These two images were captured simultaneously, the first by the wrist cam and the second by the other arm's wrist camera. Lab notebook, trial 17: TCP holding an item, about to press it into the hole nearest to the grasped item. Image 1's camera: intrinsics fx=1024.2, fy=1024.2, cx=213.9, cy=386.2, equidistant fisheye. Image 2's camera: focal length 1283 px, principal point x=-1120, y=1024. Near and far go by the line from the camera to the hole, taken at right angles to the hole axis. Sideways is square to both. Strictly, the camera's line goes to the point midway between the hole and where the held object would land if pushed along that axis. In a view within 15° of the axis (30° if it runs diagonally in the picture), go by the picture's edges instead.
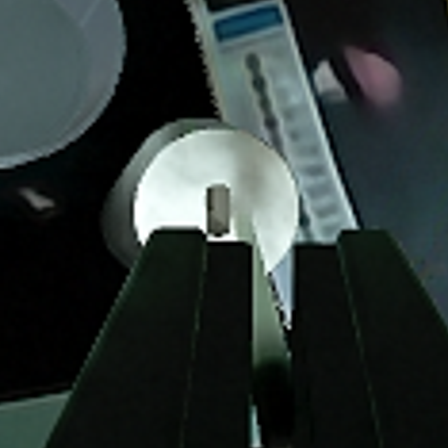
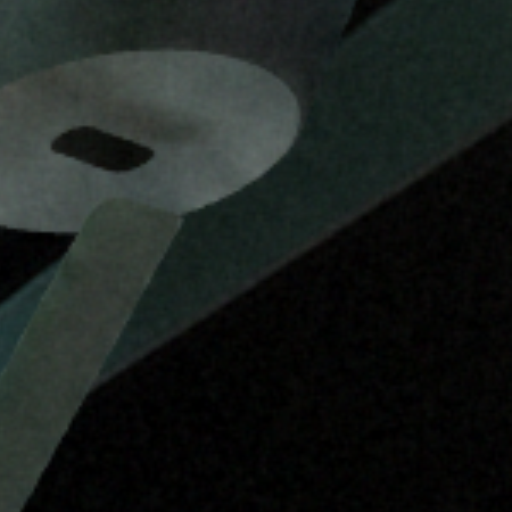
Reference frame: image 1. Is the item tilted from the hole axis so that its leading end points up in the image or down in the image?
down
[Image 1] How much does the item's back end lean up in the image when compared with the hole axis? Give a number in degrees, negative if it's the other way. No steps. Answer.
3
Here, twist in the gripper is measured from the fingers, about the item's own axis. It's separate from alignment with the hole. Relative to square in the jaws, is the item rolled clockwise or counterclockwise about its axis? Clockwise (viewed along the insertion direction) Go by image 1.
counterclockwise
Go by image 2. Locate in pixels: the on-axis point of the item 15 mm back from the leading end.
x=55, y=361
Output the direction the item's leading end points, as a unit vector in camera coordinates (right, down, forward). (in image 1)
[0.01, -0.25, 0.97]
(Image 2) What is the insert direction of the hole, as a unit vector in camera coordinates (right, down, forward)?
[0.31, -0.95, -0.11]
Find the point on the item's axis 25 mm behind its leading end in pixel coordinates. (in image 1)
x=248, y=254
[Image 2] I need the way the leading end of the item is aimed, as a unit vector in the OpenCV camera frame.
[0.36, -0.91, -0.22]
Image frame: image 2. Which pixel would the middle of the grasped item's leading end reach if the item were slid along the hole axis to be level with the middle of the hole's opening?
x=167, y=139
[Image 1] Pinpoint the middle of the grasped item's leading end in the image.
x=245, y=235
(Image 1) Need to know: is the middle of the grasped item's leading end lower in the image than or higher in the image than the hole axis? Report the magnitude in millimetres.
3.3 mm lower
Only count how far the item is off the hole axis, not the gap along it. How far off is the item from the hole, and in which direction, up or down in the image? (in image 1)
3.3 mm down
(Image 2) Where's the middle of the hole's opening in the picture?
x=101, y=149
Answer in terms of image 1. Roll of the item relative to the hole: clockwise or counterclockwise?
counterclockwise
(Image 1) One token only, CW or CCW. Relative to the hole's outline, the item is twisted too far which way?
CCW
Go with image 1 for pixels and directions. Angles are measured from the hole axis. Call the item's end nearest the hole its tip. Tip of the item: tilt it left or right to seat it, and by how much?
Left by 7°
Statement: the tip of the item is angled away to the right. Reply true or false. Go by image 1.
true
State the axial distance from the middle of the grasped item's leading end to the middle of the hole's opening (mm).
7.4
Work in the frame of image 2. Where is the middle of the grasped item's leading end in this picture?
x=137, y=212
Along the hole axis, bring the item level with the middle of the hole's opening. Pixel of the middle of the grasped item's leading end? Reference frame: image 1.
x=239, y=229
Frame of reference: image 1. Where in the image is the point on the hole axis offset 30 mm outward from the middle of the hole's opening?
x=240, y=239
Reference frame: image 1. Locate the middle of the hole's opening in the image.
x=217, y=211
